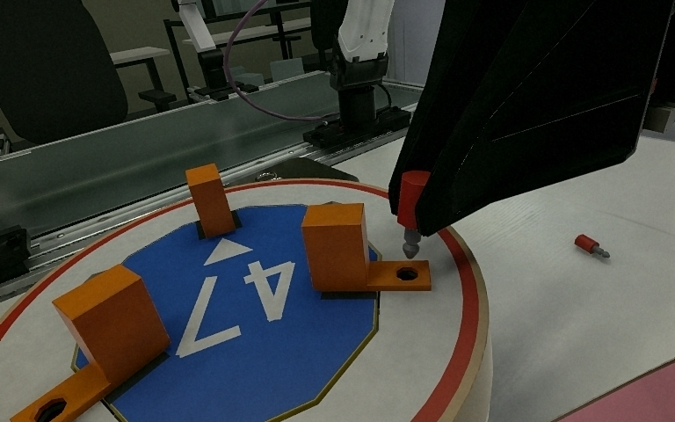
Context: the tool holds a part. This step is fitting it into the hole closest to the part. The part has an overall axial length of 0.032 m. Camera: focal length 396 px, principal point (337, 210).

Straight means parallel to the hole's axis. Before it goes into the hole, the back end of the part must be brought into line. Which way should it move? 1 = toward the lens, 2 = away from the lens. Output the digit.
1
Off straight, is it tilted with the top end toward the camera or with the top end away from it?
Top away
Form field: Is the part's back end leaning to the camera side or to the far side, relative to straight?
The back end leans 3° to the far side.
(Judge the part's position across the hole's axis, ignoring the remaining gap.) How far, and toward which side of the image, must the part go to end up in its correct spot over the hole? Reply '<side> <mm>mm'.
left 1mm
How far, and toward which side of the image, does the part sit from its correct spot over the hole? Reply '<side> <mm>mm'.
right 1mm
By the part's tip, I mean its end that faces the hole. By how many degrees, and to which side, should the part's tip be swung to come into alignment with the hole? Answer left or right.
8 degrees, right
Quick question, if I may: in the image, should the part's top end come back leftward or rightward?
It should come back 8° leftward.
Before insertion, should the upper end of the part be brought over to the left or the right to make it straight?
left
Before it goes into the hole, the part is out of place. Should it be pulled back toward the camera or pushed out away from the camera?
Pulled back
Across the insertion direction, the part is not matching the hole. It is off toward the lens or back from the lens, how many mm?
Back from the lens, 3 mm.
